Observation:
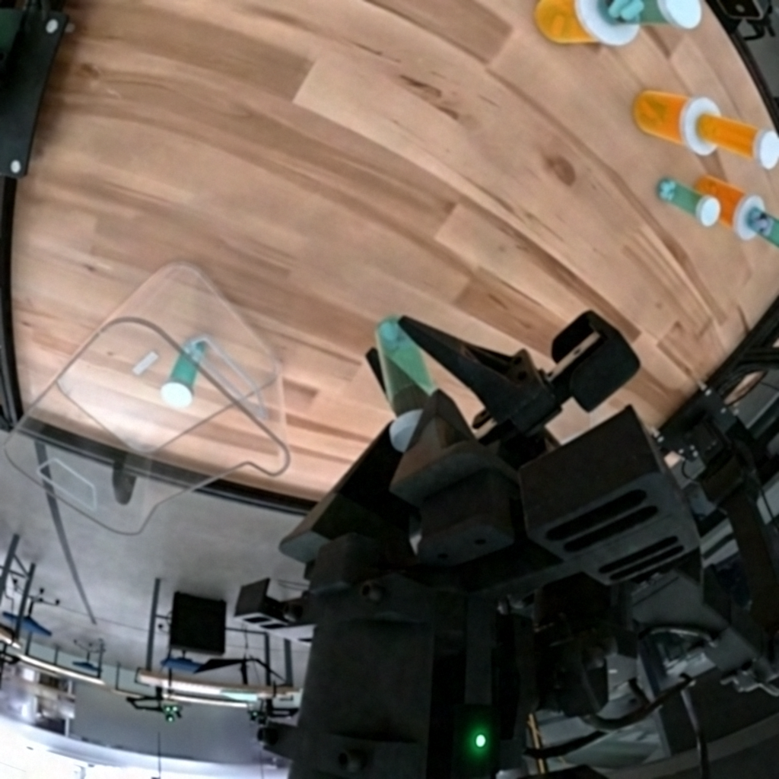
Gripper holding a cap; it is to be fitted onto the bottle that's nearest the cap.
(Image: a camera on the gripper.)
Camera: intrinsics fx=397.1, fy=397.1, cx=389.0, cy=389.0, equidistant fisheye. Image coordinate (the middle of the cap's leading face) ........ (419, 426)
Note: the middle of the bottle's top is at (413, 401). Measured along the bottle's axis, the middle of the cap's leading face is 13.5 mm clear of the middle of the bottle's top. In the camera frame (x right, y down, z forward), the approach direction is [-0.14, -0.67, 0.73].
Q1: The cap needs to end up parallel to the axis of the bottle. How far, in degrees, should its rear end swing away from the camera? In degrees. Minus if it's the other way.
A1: -8
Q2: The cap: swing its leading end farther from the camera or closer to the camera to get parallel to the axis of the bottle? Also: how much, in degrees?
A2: Farther, 8 degrees
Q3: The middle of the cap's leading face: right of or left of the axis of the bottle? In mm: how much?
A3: Left, 0.5 mm
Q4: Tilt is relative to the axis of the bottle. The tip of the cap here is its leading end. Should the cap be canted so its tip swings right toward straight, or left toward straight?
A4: Left
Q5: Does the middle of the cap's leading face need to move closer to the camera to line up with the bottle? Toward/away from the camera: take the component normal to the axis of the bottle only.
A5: Yes
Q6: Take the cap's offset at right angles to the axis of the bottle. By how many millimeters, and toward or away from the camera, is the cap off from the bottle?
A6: 2.5 mm away from the camera.
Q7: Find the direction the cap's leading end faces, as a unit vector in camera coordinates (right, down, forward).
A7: [-0.11, -0.77, 0.63]
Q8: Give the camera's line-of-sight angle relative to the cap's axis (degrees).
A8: 57 degrees
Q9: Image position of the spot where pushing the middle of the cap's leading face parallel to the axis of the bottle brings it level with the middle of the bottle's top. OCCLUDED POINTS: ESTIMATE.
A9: (413, 405)
